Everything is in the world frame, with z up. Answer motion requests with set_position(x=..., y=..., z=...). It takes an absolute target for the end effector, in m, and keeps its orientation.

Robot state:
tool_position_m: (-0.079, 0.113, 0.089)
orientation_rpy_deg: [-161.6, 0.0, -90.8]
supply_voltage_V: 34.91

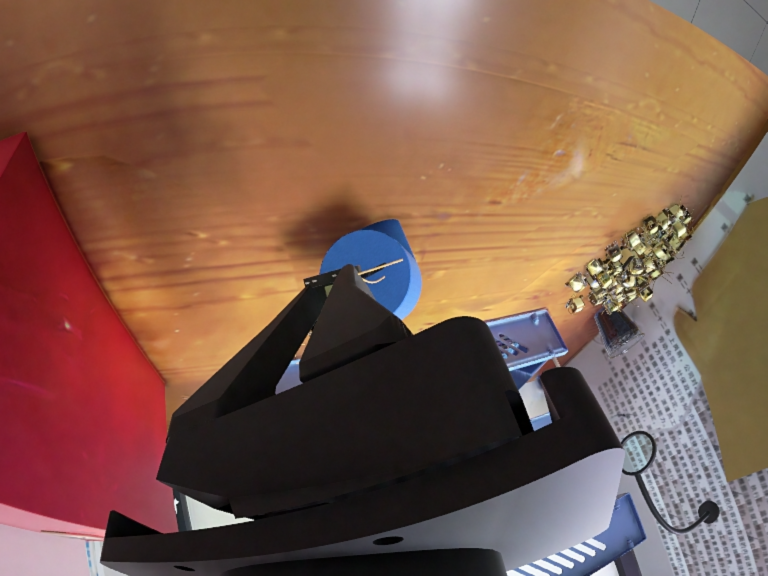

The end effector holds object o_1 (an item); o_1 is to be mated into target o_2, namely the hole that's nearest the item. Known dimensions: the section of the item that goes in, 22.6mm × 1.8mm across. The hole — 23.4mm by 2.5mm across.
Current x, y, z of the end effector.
(-0.079, 0.113, 0.089)
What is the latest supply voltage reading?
34.91 V
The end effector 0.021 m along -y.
set_position(x=-0.079, y=0.092, z=0.089)
